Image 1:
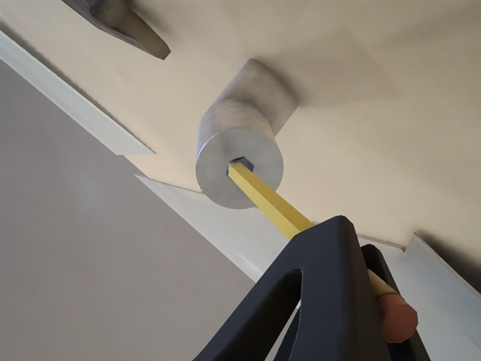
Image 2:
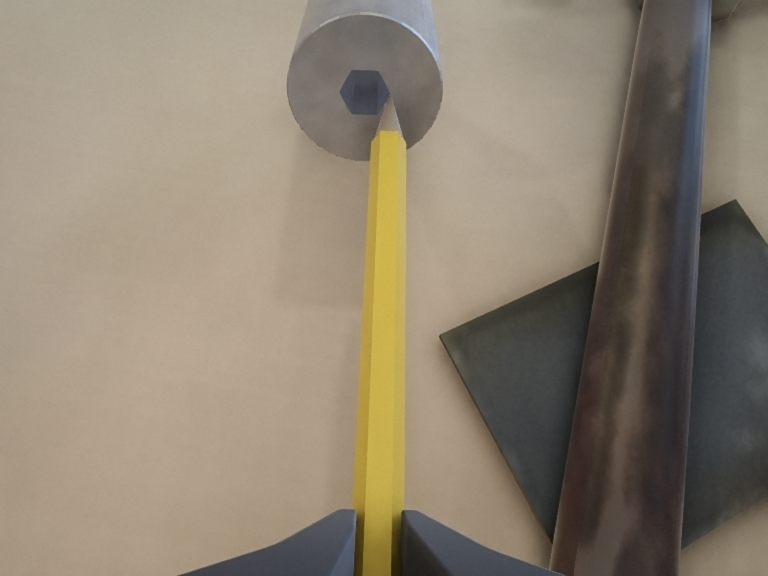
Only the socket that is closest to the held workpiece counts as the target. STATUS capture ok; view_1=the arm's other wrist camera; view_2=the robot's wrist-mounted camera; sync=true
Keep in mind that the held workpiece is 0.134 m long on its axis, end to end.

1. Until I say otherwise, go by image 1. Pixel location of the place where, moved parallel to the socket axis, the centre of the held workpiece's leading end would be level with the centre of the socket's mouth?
(228, 161)
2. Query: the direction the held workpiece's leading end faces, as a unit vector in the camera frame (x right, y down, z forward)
[-0.22, -0.22, 0.95]
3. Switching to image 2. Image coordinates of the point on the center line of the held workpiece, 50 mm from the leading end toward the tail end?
(385, 260)
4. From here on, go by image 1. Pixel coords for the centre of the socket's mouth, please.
(239, 170)
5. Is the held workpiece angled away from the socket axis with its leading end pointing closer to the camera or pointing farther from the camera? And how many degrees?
Farther, 8°
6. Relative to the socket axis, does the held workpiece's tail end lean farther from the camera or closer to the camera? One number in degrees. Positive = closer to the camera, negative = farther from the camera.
8
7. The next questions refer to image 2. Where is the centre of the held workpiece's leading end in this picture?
(390, 97)
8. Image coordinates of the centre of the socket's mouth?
(364, 92)
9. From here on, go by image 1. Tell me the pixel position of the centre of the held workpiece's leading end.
(229, 163)
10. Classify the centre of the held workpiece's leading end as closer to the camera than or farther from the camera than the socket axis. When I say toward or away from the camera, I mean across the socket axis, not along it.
Closer
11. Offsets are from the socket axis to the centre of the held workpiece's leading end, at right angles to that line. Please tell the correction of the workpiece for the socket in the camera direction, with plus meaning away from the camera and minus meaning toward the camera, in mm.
+4 mm
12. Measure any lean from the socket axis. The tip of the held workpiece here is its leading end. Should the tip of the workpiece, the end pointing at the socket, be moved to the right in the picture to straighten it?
Yes
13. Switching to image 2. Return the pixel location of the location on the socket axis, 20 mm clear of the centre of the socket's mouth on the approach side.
(362, 131)
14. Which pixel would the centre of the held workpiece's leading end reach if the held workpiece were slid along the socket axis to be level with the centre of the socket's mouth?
(390, 92)
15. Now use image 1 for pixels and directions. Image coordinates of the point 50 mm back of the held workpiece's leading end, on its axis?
(260, 193)
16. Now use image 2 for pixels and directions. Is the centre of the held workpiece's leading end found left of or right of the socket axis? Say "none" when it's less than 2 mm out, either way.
Right
